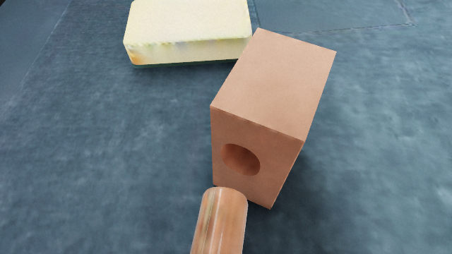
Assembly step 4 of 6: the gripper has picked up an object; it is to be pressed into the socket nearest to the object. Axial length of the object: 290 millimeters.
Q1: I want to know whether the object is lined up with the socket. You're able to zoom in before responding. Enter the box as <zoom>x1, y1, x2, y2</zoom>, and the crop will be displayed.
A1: <zoom>120, 50, 310, 240</zoom>
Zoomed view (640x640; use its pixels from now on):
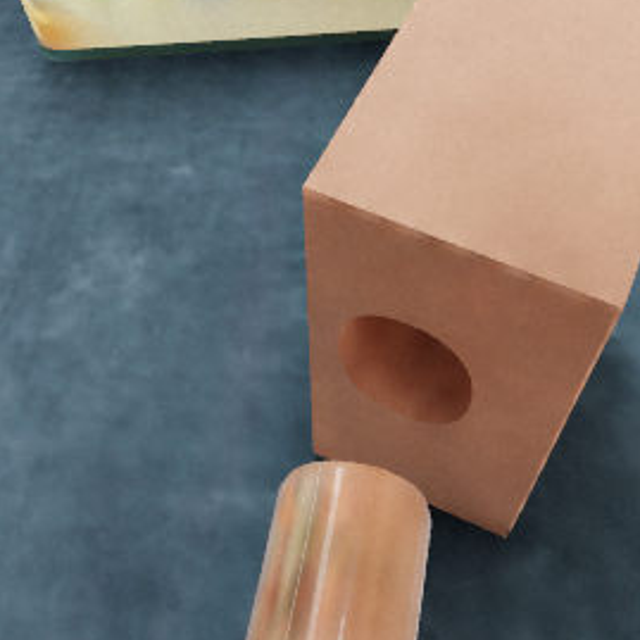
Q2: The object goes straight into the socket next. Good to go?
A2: Not yet. Swing the object's tail end 14 deg left and 6 deg away from the camera, pivoting on its leading end. Shift the object 2 mm left and 5 mm away from the camera. Then slide it straight in.
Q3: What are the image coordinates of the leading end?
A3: (356, 502)
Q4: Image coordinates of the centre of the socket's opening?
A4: (403, 373)
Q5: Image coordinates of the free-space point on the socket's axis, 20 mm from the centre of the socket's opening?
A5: (349, 485)
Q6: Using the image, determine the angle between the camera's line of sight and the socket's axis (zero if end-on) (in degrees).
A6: 64
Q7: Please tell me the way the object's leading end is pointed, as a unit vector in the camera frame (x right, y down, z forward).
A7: [0.17, -0.78, 0.60]
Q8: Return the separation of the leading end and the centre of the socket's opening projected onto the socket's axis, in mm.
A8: 24
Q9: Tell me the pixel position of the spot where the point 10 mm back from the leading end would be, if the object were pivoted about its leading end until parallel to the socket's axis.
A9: (325, 569)
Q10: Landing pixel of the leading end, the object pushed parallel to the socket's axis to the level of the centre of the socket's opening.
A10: (421, 364)
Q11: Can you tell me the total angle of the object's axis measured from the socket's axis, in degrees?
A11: 15
